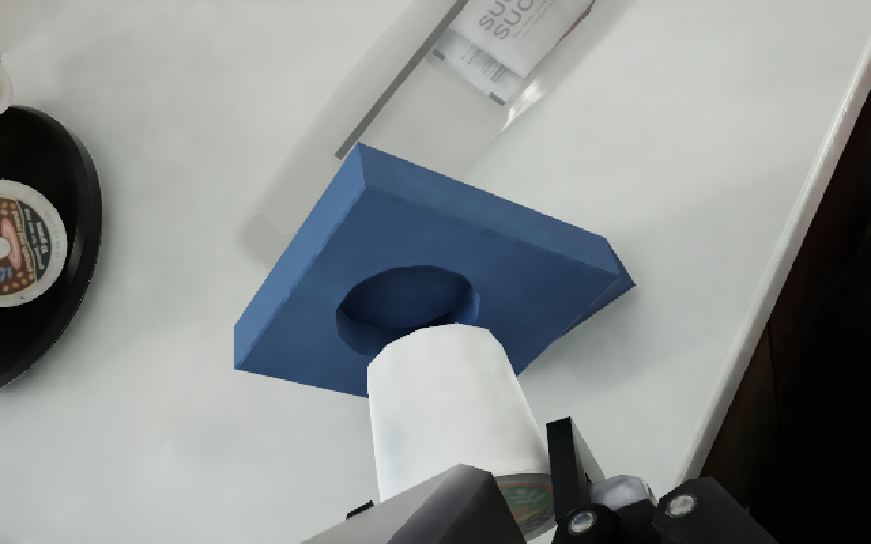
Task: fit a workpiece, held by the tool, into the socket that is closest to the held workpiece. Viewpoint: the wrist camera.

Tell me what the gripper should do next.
Tilt the workpiece's back end 3° left and 5° closer to the camera, pivoting on its leading end. Move the workpiece 4 mm left and 6 mm closer to the camera. Then push it straight in.
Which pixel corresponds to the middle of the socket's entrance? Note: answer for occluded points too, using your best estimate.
(408, 315)
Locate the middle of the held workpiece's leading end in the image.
(433, 362)
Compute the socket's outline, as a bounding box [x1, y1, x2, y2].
[336, 265, 479, 360]
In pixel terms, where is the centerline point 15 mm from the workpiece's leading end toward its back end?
(447, 411)
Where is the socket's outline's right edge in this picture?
(480, 301)
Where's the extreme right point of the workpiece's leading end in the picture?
(501, 345)
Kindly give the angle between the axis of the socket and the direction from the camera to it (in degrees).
51
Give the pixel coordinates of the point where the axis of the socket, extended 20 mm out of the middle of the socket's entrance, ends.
(419, 374)
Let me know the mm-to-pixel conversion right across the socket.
3.7
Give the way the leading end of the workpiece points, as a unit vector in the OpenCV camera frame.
[-0.23, -0.77, 0.59]
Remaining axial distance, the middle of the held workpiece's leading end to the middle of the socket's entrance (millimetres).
13 mm
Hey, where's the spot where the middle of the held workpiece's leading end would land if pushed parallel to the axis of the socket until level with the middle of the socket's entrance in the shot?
(426, 326)
